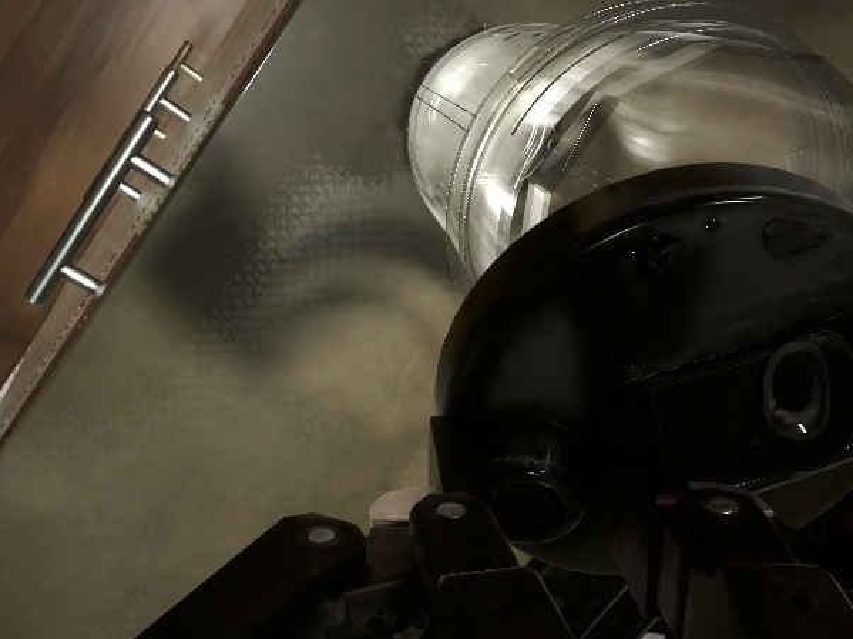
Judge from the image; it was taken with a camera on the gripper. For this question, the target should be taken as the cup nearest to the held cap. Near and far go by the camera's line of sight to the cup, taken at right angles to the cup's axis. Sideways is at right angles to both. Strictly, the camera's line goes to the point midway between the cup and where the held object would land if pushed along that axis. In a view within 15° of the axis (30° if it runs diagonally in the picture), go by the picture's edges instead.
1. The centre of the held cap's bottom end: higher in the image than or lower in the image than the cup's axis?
Lower
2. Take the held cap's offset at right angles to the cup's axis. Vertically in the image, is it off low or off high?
Low
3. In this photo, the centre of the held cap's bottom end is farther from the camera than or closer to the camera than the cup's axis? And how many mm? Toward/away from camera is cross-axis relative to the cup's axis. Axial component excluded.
Closer, 2.2 mm
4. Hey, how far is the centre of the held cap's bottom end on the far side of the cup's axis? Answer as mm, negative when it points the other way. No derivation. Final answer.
-2.2
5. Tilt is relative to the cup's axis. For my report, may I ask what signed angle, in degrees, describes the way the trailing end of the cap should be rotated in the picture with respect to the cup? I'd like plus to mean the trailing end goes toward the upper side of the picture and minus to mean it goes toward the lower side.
+13°
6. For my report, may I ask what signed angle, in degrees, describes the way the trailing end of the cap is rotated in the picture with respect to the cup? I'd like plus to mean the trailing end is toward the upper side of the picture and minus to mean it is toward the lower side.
-13°
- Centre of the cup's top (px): [722, 256]
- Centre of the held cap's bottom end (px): [664, 377]
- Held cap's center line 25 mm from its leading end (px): [707, 458]
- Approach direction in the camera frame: [-0.18, -0.38, 0.91]
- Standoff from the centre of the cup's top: 14.4 mm
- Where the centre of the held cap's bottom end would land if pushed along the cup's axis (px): [635, 351]
